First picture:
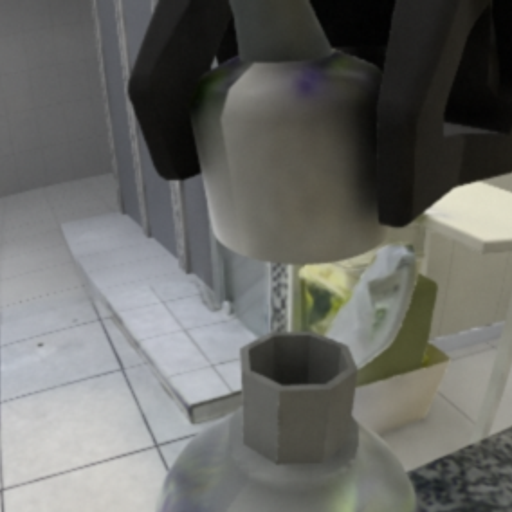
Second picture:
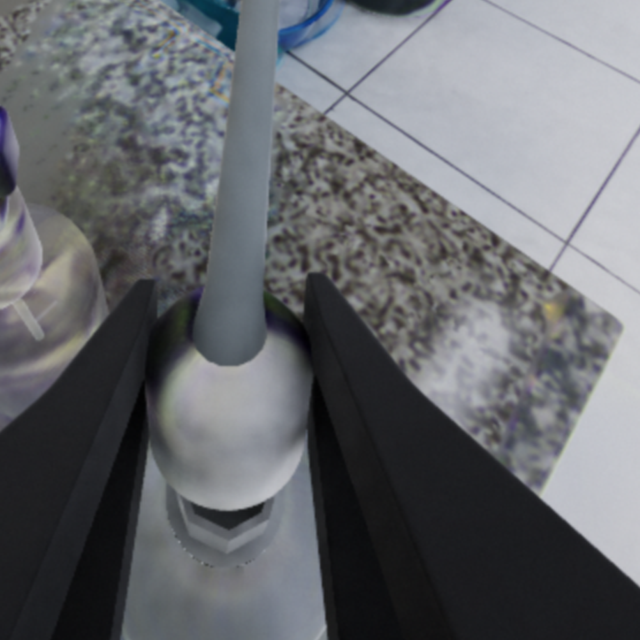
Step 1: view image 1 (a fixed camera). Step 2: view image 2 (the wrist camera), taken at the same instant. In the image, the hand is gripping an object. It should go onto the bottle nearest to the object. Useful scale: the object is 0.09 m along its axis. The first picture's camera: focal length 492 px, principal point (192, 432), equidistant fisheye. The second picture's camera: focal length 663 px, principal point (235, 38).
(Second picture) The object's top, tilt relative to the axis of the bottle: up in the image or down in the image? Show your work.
Bottom at (227, 423)
50 mm back along its center line: (233, 193)
If it were straight, that would be at (240, 285)
The difference has a component of 98.6 px up in the image
At about 7.96 px/mm, that's 98.6 / 7.96 = 12.4 mm
Its top leans asin(12.4 / 50) = 14° that way, so its bottom points down in the image
=> up

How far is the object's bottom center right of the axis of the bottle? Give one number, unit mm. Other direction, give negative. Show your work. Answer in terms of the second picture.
Bottom at (227, 423), bottle at (227, 472)
Gap along the axis ≈ 24.2 mm
Pushed straight on, it lands at (223, 462)
Its miss has a component of 3.6 px left
Scale that way ≈ 5.38 px/mm
Offset = 3.6 / 5.38 = 0.7 mm
=> -0.7

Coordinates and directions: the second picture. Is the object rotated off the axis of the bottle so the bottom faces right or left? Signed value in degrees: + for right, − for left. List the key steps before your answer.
Bottom at (227, 423)
50 mm back along its center line: (233, 193)
If it were straight, that would be at (240, 285)
The difference has a component of 6.1 px left
At about 8.67 px/mm, that's 6.1 / 8.67 = 0.7 mm
Its top leans asin(0.7 / 50) = 1° that way, so its bottom points right
=> 1

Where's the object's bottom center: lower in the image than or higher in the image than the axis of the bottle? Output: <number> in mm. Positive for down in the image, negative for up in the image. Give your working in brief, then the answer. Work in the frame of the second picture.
Bottom at (227, 423), bottle at (227, 472)
Gap along the axis ≈ 24.2 mm
Pushed straight on, it lands at (223, 462)
Its miss has a component of 10.5 px up in the image
Scale that way ≈ 6.26 px/mm
Offset = 10.5 / 6.26 = 1.7 mm
=> -1.7
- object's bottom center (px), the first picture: (302, 215)
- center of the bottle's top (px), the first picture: (297, 358)
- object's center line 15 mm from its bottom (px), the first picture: (293, 113)
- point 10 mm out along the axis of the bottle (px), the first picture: (299, 302)
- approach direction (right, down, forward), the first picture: [0.08, 0.77, 0.63]
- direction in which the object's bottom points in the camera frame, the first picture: [0.18, 0.60, 0.78]
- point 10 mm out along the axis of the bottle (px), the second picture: (229, 458)
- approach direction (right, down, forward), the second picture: [-0.04, 0.71, 0.71]
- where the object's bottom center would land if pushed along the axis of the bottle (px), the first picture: (298, 363)

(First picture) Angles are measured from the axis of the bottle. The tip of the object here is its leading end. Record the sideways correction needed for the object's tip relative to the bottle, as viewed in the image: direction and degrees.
Left, 3°

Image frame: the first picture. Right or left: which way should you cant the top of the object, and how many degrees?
Right, 3 degrees

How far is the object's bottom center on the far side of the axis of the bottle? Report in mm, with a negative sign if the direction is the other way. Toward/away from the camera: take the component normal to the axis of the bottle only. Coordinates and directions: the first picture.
-1.8

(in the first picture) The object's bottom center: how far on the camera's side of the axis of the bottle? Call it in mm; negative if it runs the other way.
1.8

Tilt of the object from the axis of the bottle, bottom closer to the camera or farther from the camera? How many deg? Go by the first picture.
14 degrees farther

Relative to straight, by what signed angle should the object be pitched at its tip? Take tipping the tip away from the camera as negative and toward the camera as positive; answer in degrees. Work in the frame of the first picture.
+14°
